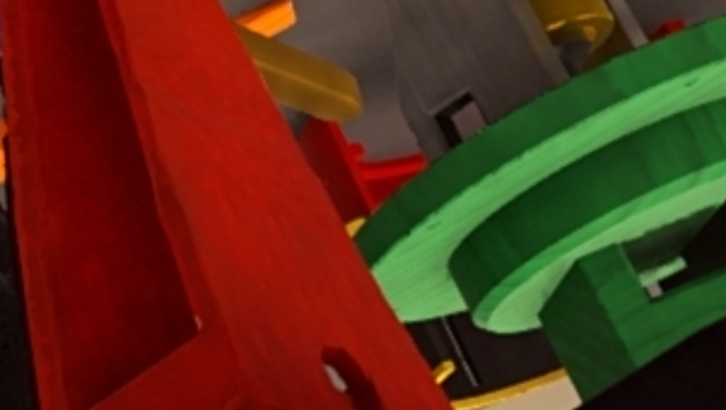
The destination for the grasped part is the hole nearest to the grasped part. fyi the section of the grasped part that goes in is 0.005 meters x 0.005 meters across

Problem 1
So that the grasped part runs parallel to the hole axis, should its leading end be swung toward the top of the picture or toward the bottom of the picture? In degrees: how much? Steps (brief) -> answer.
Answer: Leading end at [350, 100]
10 mm back along its center line: [300, 80]
If it were straight, that would be at [296, 98]
The difference has a component of 18.3 px toward the top of the picture
At about 9.41 px/mm, that's 18.3 / 9.41 = 1.9 mm
Its rear end leans asin(1.9 / 10) = 11° that way, so its leading end points toward the bottom of the picture
=> up, 11°

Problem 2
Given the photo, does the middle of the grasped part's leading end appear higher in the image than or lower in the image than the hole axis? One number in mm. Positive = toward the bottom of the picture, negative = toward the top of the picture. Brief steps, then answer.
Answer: Leading end at [350, 100], hole at [459, 124]
Gap along the axis ≈ 23.6 mm
Pushed straight in, it lands at [463, 104]
Its miss has a component of 20.3 px toward the top of the picture
Scale that way ≈ 8.37 px/mm
Offset = 20.3 / 8.37 = 2.4 mm
=> -2.4

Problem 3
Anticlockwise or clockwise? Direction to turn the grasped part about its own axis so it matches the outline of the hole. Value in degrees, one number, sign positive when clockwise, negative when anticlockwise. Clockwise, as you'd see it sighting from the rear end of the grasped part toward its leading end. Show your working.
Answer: Across its leading end, its midline runs from [344, 80] to [355, 121]
Matched to the hole, that would run from [342, 81] to [357, 119]
So it's rolled about 7° clockwise
=> -7
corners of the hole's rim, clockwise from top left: [430, 115], [466, 90], [488, 133], [452, 158]
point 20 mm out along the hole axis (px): [364, 122]
